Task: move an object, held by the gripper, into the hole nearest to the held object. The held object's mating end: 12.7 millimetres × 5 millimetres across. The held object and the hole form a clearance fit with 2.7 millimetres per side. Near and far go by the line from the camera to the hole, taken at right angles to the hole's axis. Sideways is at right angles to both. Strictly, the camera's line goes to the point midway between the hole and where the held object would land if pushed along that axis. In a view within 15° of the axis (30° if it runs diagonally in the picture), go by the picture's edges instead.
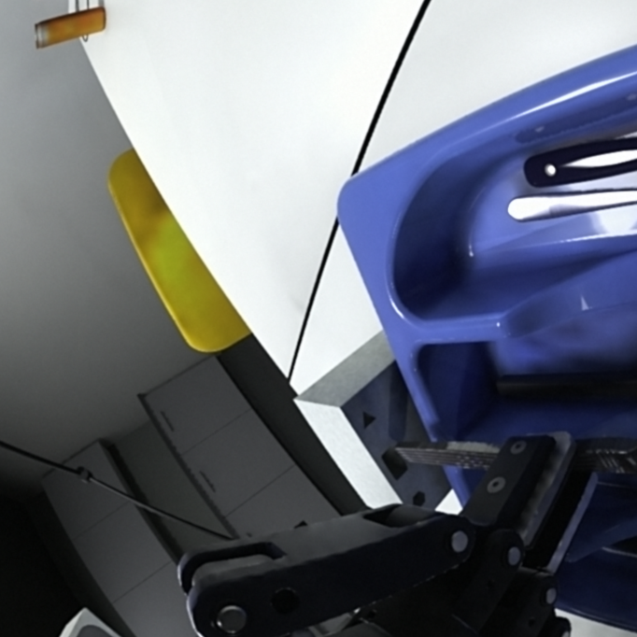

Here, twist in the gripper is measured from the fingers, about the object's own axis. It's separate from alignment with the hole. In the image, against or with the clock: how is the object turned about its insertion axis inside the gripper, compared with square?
against the clock

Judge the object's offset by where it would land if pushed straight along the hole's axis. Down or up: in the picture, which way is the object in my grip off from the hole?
up

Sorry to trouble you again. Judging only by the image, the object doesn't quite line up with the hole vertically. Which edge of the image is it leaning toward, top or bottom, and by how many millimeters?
Top, 6.5 mm

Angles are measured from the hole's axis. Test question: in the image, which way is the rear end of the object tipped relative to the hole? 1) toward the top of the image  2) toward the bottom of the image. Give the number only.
1

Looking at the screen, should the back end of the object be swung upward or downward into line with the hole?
downward

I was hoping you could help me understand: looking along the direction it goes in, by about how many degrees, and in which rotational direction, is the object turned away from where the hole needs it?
10.4° counterclockwise

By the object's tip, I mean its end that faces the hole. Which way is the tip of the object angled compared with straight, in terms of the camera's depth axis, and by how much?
Away from the camera, 8.4°

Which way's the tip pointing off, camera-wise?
Away from the camera.
